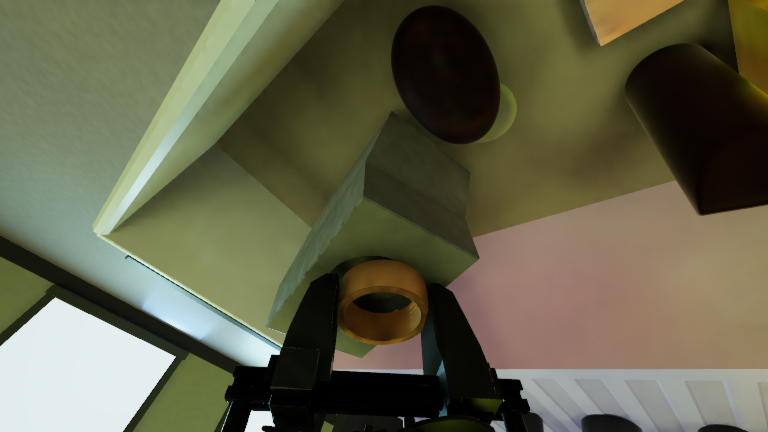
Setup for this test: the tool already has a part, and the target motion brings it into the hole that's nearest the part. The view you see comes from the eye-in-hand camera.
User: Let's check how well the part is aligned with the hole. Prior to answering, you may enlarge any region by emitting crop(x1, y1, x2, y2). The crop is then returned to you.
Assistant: crop(300, 180, 500, 380)
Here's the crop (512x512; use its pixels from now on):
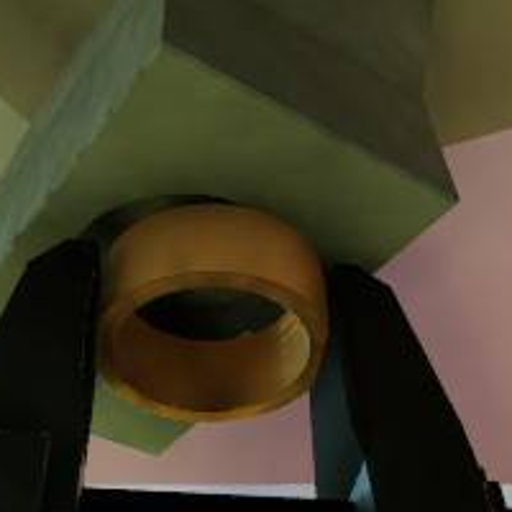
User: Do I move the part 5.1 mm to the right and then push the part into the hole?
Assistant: No. That move goes the wrong way. Move the part 5.1 mm to the left. Then guide it straight in.
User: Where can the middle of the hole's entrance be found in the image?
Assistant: (182, 275)
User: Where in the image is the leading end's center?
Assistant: (210, 283)
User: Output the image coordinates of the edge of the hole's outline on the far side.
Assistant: (183, 344)
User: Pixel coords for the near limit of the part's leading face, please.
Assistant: (212, 201)
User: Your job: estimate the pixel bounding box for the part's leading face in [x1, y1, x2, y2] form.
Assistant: [99, 202, 322, 352]
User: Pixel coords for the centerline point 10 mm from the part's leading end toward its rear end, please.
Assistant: (211, 329)
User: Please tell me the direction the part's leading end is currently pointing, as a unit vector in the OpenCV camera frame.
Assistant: [-0.01, -0.58, 0.82]
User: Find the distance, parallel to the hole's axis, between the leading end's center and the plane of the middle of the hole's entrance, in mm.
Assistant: 1.9 mm
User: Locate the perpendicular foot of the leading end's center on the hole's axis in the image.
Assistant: (182, 284)
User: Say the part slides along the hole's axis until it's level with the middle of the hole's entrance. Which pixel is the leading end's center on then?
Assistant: (210, 275)
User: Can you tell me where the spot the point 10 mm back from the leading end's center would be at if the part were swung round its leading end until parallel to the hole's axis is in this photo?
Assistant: (211, 330)
